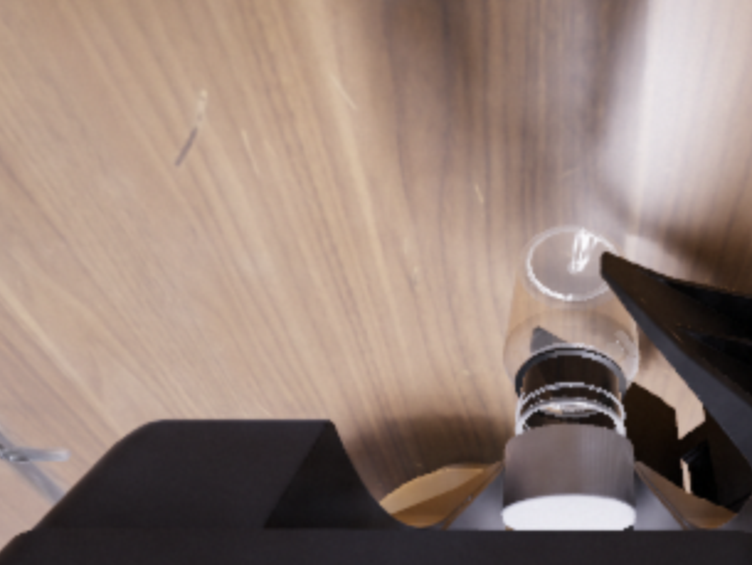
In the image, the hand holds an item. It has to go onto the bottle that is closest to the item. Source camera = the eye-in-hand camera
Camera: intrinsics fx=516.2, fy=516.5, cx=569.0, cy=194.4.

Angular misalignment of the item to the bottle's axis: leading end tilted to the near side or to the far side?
Near side

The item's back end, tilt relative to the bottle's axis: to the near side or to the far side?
Far side
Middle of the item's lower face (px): (571, 449)
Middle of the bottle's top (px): (569, 436)
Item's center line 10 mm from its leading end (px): (572, 486)
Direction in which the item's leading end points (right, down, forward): [-0.01, -0.69, 0.73]
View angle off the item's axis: 69°
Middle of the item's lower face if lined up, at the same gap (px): (569, 448)
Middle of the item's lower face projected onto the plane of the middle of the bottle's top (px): (572, 436)
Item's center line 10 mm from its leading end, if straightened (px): (571, 483)
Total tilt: 10°
